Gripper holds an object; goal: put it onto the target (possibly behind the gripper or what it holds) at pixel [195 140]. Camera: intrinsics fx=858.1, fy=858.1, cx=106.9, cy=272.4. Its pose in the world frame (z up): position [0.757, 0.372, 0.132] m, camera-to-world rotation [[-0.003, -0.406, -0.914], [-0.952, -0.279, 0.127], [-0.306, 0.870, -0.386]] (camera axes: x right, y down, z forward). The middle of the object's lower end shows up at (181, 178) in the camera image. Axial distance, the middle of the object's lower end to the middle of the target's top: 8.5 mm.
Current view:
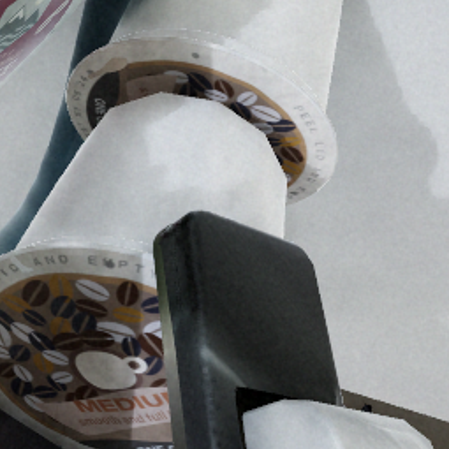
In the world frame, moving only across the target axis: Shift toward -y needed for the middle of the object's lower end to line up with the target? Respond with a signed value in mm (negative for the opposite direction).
0.1
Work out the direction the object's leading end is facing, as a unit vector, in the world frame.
[-0.33, 0.03, -0.95]
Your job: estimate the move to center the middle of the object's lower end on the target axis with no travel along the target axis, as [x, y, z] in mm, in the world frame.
[0.0, -0.1, 0.0]
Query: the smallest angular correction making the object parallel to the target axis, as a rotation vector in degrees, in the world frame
[-2, -19, 0]
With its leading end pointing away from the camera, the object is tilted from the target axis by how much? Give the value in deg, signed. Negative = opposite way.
19
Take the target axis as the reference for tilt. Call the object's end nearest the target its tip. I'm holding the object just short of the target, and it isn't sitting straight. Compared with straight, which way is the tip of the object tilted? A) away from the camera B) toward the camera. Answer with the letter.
A
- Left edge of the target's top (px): (64, 98)
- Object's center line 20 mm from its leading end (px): (156, 255)
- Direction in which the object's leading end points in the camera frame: [0.26, -0.70, 0.67]
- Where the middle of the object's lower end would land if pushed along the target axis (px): (194, 140)
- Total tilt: 19°
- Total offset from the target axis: 0.1 mm
